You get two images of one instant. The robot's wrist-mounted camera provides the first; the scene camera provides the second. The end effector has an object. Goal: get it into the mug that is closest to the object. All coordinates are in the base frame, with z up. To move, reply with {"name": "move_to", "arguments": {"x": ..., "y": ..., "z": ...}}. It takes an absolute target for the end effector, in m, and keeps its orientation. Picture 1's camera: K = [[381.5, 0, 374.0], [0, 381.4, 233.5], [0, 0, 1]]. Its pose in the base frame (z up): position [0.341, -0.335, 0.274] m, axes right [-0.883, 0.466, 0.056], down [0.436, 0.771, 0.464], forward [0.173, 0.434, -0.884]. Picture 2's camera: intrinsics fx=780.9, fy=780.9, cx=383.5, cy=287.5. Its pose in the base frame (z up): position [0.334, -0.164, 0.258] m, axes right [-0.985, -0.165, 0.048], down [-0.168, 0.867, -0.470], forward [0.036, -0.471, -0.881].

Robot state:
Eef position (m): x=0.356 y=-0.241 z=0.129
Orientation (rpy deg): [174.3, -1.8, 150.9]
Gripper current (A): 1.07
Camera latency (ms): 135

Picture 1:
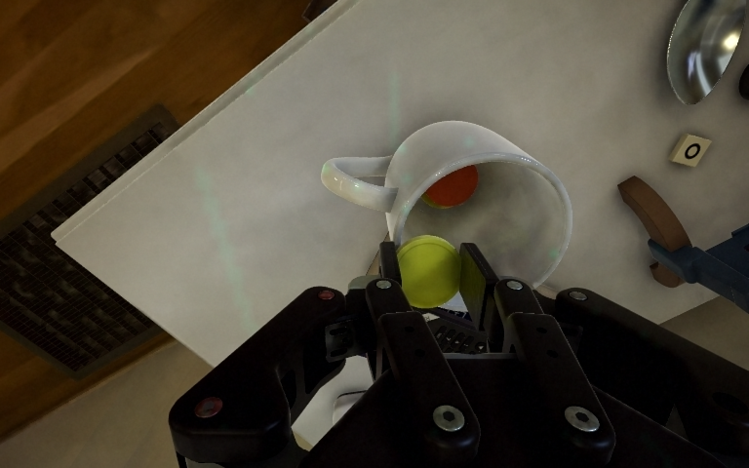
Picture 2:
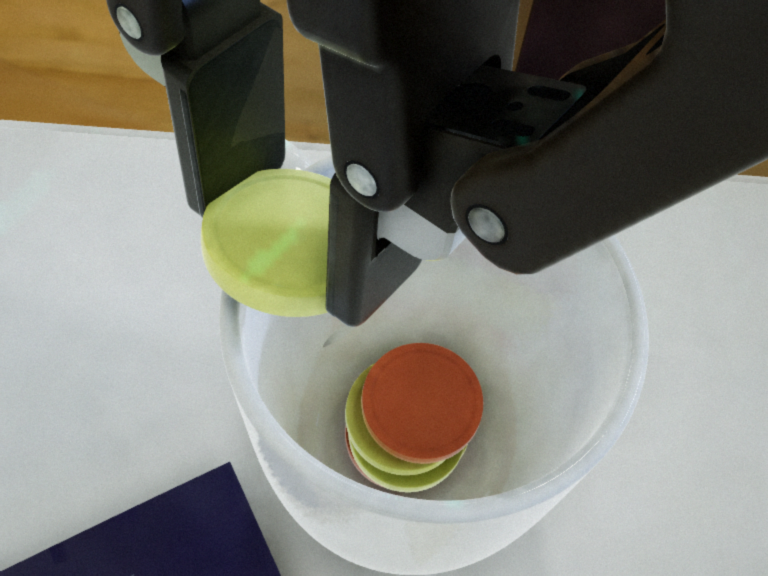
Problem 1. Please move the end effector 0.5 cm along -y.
{"name": "move_to", "arguments": {"x": 0.356, "y": -0.246, "z": 0.129}}
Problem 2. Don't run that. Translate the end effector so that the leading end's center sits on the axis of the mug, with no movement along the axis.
{"name": "move_to", "arguments": {"x": 0.327, "y": -0.238, "z": 0.129}}
